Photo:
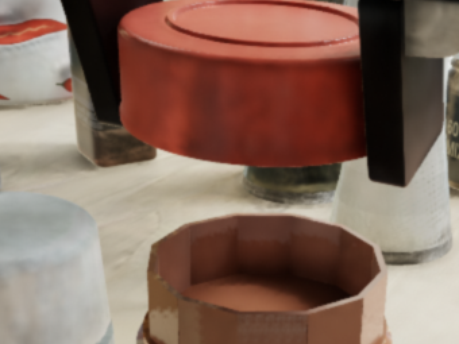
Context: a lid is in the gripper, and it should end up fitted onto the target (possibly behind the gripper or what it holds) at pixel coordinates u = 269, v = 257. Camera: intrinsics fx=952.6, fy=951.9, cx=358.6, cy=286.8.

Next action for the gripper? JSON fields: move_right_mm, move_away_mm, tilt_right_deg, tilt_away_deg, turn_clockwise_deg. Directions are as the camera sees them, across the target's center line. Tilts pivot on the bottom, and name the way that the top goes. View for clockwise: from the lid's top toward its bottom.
{"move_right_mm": 1.1, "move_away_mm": -5.4, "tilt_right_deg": -1, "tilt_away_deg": 1, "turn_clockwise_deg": 0}

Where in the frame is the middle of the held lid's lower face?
x=265, y=118

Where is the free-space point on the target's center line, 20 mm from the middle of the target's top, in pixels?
x=270, y=166

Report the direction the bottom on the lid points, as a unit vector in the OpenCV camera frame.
[-0.07, 0.88, 0.46]

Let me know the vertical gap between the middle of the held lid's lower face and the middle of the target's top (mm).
28

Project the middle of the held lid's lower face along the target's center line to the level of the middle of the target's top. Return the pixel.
x=264, y=246

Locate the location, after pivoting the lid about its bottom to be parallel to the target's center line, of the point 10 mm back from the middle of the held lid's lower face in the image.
x=266, y=68

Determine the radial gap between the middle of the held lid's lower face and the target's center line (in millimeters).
5
